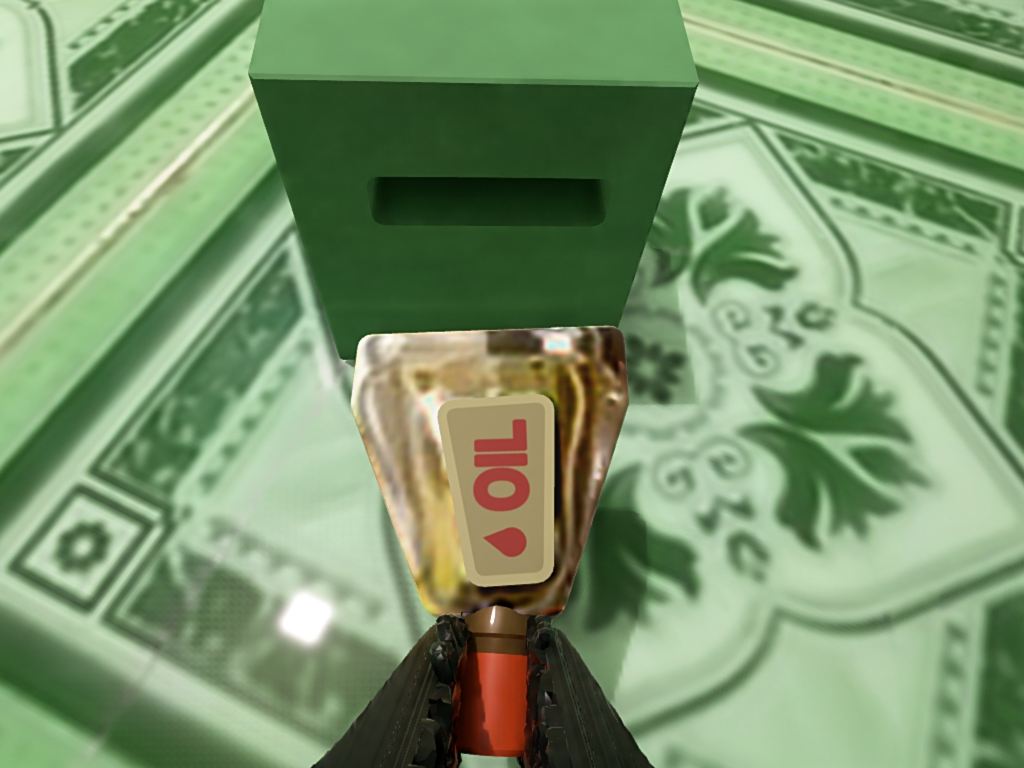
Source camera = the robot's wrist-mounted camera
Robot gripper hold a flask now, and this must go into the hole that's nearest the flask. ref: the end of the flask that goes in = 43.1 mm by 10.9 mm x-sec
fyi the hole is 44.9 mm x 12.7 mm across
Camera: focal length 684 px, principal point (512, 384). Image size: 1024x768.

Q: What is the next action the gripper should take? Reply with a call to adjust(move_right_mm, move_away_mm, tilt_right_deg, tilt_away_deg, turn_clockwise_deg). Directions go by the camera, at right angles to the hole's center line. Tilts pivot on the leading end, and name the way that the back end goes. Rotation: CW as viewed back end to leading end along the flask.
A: adjust(0.5, 0.6, 0, -5, 3)
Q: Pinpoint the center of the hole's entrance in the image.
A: (490, 202)
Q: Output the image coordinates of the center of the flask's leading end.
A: (491, 340)
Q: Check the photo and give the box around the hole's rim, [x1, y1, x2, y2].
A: [364, 176, 614, 226]
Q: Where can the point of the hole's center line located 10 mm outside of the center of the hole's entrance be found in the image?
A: (491, 243)
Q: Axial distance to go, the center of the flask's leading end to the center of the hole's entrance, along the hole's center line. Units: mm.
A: 31 mm
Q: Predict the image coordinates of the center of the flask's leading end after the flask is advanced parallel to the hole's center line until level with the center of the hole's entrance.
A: (487, 200)
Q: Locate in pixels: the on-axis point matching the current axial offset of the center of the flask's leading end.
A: (494, 342)
